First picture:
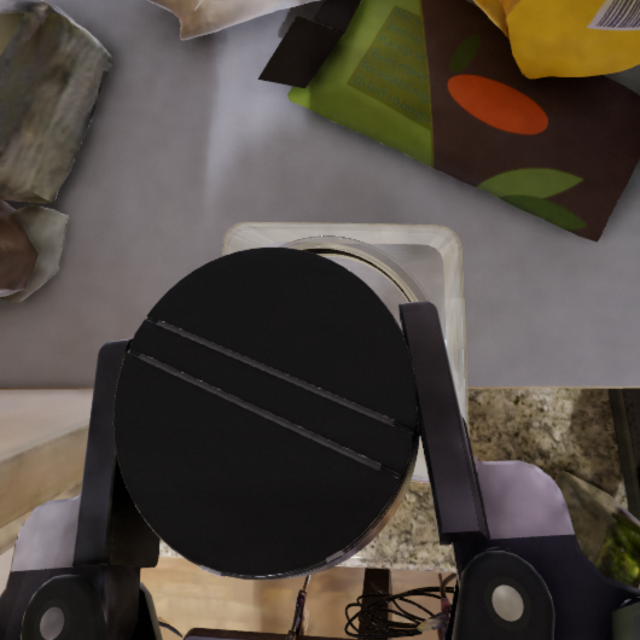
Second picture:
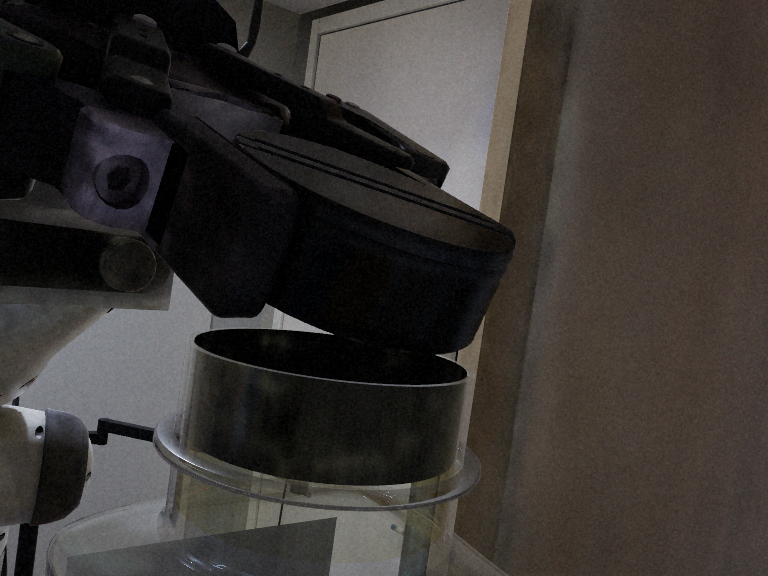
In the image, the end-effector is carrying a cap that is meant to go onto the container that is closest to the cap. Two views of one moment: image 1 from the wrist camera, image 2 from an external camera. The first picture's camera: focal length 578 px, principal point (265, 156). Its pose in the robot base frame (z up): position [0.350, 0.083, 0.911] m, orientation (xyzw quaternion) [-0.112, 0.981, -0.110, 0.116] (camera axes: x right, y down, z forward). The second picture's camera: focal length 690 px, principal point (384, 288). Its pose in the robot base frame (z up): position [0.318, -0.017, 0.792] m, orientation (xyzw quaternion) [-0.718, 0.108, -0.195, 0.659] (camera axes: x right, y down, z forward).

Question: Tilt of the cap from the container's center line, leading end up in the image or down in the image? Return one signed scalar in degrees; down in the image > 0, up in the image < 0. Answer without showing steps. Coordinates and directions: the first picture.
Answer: 20

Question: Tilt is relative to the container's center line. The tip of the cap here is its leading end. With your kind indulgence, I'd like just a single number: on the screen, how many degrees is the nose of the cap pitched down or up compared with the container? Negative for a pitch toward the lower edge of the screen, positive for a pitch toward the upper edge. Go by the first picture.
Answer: -20°

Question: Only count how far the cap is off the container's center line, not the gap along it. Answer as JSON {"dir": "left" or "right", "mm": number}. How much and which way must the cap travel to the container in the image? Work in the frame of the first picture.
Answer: {"dir": "right", "mm": 7}

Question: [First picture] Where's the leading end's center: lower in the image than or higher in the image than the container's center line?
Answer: lower
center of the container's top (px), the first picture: (319, 354)
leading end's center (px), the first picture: (279, 410)
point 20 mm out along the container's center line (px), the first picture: (307, 363)
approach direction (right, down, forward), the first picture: [0.20, 0.24, 0.95]
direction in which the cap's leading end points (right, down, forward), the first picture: [0.22, 0.56, 0.80]
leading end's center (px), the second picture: (342, 280)
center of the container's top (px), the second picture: (333, 352)
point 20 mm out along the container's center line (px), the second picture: (348, 241)
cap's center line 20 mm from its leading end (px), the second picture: (379, 185)
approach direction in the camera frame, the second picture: [-0.14, 0.99, 0.05]
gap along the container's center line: 12 mm
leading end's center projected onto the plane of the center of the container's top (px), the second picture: (333, 342)
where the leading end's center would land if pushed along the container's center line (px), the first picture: (289, 400)
